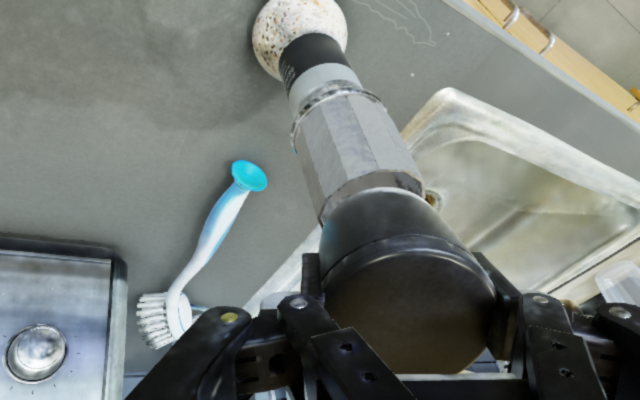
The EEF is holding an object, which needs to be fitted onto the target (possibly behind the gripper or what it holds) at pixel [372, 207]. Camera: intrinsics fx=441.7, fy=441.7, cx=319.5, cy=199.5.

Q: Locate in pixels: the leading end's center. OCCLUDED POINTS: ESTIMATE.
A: (380, 240)
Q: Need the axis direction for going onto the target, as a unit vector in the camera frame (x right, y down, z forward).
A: [-0.25, -0.76, 0.60]
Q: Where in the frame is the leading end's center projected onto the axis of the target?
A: (384, 237)
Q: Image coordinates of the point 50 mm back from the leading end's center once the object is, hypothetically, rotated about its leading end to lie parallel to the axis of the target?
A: (427, 357)
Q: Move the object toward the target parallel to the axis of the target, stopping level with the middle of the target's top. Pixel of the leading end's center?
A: (368, 210)
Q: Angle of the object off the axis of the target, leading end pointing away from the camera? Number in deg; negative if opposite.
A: 27
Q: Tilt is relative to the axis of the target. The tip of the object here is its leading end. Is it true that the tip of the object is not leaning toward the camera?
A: Yes
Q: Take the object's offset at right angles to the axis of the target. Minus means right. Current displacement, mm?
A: 2.1 mm
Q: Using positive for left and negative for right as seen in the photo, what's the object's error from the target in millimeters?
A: +2.1 mm
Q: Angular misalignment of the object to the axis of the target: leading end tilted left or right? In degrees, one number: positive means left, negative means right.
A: -4
